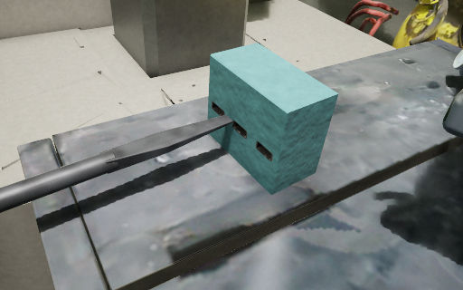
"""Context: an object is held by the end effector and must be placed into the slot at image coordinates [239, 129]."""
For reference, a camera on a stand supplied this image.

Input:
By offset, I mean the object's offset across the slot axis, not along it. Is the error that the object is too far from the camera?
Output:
Yes
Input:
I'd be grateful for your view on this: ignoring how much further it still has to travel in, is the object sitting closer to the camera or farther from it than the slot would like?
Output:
farther
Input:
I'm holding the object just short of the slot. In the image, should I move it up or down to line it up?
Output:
down
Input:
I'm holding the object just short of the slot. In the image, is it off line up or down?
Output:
up
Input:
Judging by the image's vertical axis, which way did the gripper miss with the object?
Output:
Up
